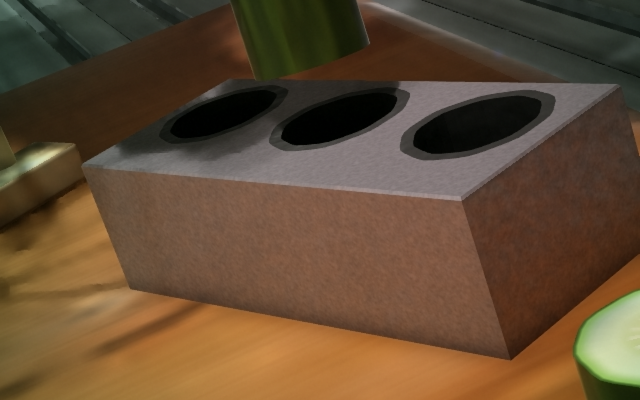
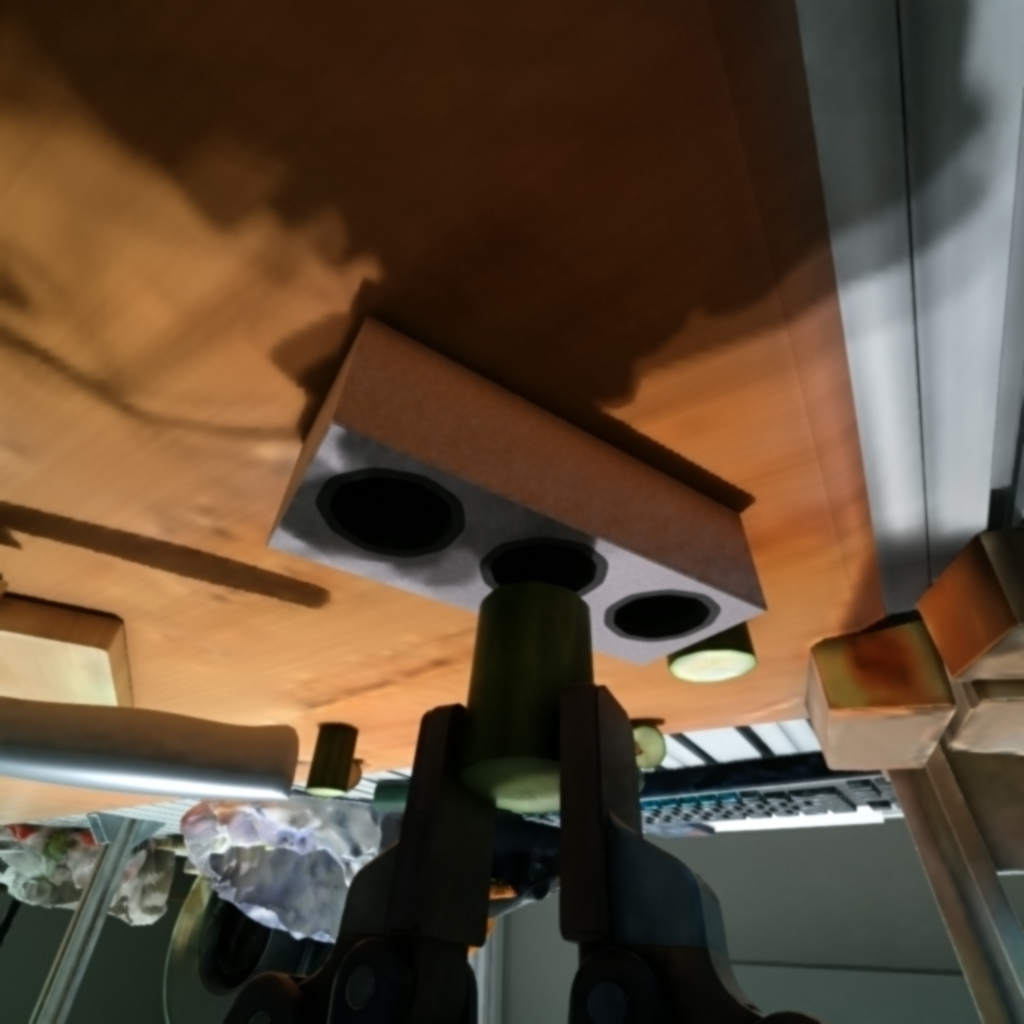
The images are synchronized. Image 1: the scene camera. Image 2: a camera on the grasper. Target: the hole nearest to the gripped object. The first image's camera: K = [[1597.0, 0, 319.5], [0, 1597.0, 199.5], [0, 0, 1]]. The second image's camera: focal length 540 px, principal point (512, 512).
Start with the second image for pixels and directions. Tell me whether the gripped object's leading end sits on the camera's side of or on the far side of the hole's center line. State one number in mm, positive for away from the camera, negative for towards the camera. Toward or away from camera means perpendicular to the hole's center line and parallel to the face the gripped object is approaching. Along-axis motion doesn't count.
-2.2
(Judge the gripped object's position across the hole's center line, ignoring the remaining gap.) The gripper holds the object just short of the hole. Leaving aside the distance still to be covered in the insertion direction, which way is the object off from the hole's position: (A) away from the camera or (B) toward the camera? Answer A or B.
B
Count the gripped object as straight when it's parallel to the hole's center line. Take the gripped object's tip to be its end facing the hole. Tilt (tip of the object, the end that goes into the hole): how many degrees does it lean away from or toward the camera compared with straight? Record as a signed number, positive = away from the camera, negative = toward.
10°
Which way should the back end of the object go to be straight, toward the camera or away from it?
Away from the camera, by 10°.
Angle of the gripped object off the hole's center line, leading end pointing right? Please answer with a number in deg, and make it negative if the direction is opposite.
2
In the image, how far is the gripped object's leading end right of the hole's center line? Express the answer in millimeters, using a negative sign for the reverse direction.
-2.4
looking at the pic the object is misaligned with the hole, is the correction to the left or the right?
to the right
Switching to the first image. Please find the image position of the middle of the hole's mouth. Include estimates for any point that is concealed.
(338, 118)
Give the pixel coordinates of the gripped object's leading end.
(311, 62)
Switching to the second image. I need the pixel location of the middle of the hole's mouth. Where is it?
(543, 573)
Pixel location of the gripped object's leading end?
(534, 617)
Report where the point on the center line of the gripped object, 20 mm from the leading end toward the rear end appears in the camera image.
(531, 691)
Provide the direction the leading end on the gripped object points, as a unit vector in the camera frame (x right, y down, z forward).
[0.06, -0.67, 0.74]
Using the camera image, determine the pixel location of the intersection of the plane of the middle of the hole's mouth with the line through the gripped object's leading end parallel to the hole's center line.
(534, 569)
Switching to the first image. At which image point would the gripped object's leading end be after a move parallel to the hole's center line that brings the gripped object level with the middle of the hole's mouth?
(330, 117)
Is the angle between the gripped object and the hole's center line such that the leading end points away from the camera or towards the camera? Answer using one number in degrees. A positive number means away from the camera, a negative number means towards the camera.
-10
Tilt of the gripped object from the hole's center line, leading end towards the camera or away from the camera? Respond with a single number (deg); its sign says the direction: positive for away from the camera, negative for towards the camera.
-10
